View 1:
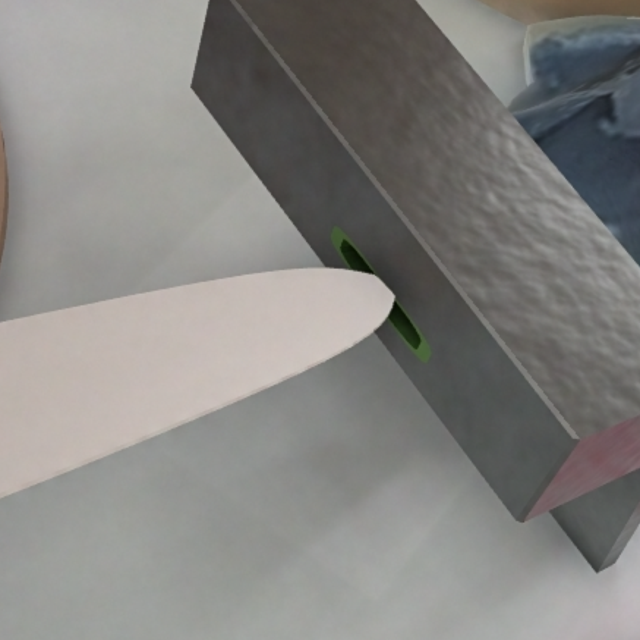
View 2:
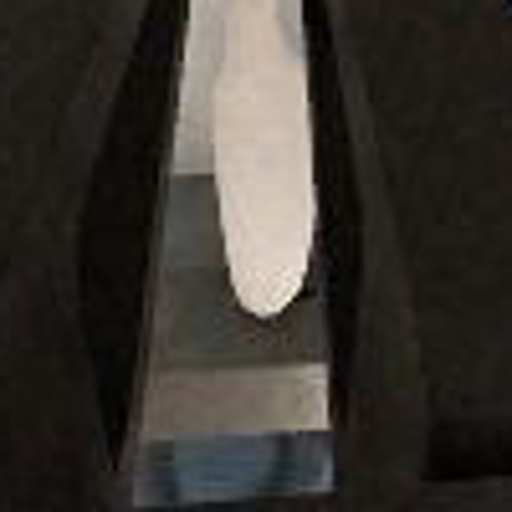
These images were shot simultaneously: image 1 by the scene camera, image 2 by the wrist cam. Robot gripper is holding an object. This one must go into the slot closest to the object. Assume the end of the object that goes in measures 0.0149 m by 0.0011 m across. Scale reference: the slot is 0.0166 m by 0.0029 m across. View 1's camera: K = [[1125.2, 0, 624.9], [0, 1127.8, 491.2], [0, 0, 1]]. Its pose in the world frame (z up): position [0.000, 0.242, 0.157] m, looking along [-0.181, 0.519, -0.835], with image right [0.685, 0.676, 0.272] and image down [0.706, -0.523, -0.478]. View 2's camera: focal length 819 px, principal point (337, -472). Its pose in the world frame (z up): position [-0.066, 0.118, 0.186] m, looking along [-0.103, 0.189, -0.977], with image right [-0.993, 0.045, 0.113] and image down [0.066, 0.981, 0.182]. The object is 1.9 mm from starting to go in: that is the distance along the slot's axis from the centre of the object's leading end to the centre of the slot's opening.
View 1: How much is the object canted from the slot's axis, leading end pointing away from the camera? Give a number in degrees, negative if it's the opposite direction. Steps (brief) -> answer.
Leading end at (383, 287)
30 mm back along its center line: (140, 361)
If it were straight, that would be at (131, 350)
The difference has a component of 4.4 px nearer to the camera
At about 4.32 px/mm, that's 4.4 / 4.32 = 1.0 mm
Its rear end leans asin(1.0 / 30) = 2° that way, so its leading end points further from the camera
Final answer: 2

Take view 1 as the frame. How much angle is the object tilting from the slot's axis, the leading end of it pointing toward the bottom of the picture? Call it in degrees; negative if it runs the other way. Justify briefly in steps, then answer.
Leading end at (383, 287)
30 mm back along its center line: (140, 361)
If it were straight, that would be at (131, 350)
The difference has a component of 13.6 px toward the bottom of the picture
At about 10.71 px/mm, that's 13.6 / 10.71 = 1.3 mm
Its rear end leans asin(1.3 / 30) = 2° that way, so its leading end points toward the top of the picture
Final answer: -2

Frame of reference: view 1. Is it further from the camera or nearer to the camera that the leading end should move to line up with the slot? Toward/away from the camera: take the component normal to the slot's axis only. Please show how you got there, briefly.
View 1: leading end at (383, 287), slot at (379, 293)
View 2: leading end at (269, 311), slot at (277, 294)
Let g be the gap along the axis, d the offset away from view 1's camera, and s the offset downward in view 1
s ≈ -0.6 mm
In view 1 it looks -0.6 mm out along the axis: 0.82 g + 0.57 d = -0.6
In view 2 it looks -2.6 mm out along the axis: 0.4 g + 0.82 d + 0.41 s = -2.6
Solving: g = 1.9 mm, d = -3.8 mm
Final answer: further

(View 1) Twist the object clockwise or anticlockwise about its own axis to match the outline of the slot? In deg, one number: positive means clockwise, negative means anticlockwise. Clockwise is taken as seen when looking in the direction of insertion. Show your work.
Across its leading end, its midline runs from (366, 270) to (401, 305)
Matched to the slot, that would run from (366, 267) to (400, 307)
So it's rolled about 6° anticlockwise
Final answer: 6
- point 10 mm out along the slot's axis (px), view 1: (307, 311)
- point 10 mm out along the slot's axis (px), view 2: (280, 267)
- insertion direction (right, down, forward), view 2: [-0.09, 0.91, 0.40]
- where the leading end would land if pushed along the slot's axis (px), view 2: (268, 316)
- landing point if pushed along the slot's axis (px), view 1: (396, 284)
